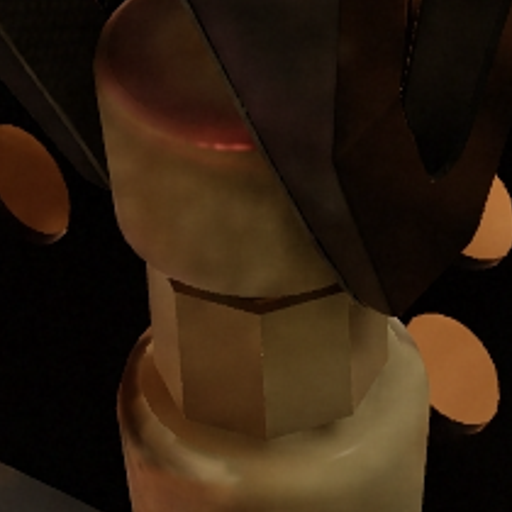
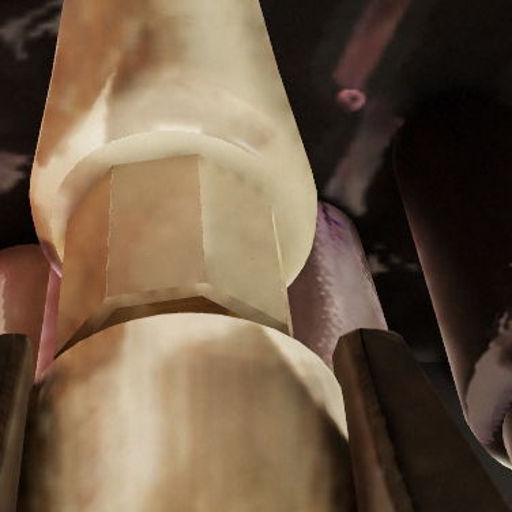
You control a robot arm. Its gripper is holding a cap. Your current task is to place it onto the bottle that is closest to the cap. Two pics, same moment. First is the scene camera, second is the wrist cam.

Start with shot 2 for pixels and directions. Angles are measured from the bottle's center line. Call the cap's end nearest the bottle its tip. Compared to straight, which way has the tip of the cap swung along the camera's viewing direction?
Toward the camera
